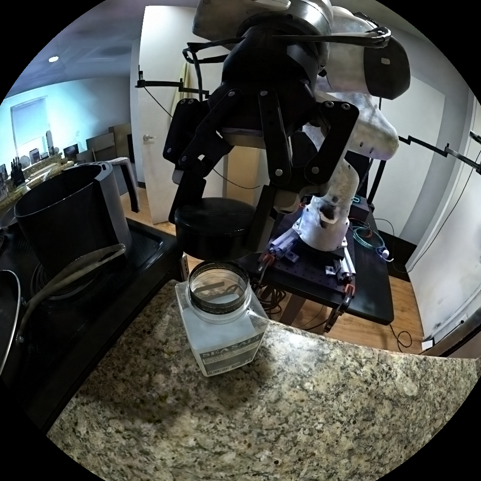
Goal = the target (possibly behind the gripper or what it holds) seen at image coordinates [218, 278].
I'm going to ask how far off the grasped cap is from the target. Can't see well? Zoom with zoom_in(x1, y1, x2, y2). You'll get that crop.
zoom_in(140, 180, 290, 330)
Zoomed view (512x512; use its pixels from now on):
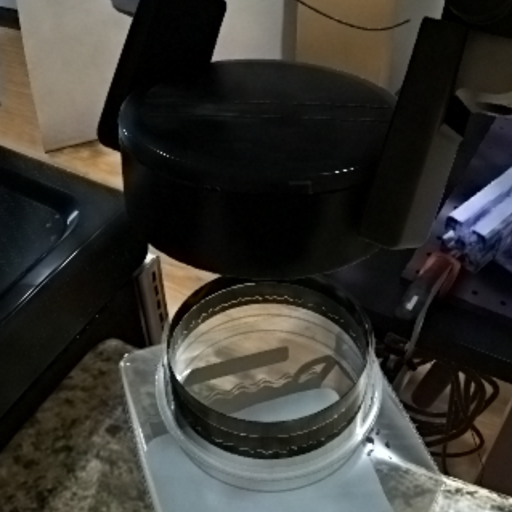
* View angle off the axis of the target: 40°
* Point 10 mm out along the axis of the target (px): [267, 307]
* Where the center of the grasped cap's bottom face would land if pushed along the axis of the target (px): [265, 315]
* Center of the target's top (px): [267, 336]
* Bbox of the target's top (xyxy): [161, 263, 374, 427]
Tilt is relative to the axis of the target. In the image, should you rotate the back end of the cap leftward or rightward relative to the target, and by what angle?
Leftward, 2°
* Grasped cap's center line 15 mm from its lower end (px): [267, 126]
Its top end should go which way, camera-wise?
Toward the camera.
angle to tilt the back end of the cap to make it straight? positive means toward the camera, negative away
+6°
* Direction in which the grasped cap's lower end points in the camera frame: [-0.10, 0.85, 0.52]
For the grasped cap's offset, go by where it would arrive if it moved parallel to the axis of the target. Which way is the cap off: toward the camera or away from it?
Away from the camera, 7 mm.
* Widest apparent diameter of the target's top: 214 px
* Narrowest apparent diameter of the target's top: 163 px
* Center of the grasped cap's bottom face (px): [263, 195]
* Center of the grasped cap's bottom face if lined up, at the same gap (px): [266, 216]
